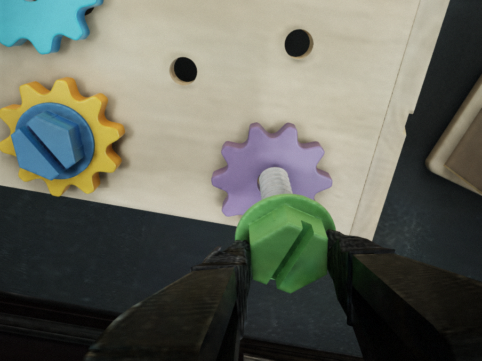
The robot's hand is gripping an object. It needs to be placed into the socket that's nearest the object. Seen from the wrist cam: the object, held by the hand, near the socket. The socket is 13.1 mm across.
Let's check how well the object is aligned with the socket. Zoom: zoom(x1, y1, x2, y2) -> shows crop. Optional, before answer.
zoom(220, 150, 330, 260)
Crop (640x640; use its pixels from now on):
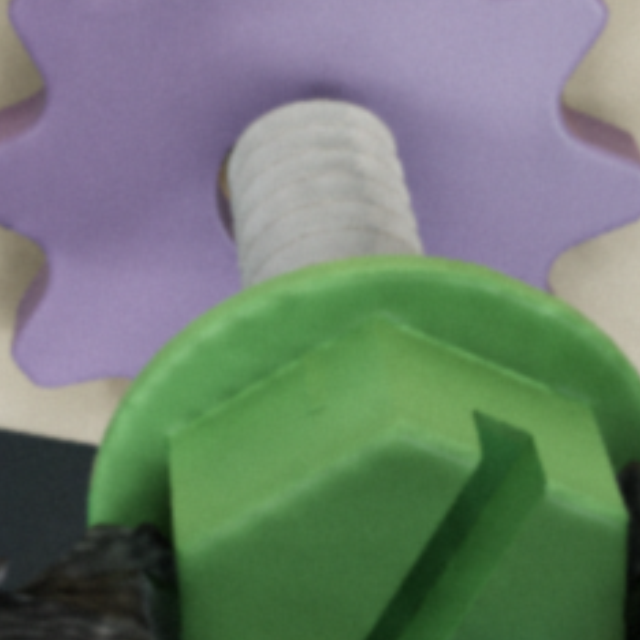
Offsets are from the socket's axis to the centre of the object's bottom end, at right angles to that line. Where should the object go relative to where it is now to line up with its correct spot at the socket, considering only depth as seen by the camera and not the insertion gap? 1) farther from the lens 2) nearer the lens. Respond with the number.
1
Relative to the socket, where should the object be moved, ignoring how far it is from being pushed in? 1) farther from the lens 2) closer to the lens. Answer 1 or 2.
1
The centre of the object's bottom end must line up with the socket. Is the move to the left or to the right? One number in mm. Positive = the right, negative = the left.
-2
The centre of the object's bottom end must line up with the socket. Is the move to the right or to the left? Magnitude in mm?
Left, 2 mm
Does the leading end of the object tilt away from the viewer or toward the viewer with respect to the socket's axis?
Toward
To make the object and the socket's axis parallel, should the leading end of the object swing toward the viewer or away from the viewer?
Away
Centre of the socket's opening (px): [302, 193]
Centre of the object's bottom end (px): [320, 157]
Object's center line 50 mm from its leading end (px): [398, 543]
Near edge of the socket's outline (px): [290, 112]
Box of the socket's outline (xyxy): [216, 112, 387, 272]
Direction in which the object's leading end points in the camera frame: [-0.02, -0.45, 0.89]
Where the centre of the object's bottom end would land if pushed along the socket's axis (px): [317, 139]
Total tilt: 6.9°
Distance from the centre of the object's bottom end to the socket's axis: 5 mm
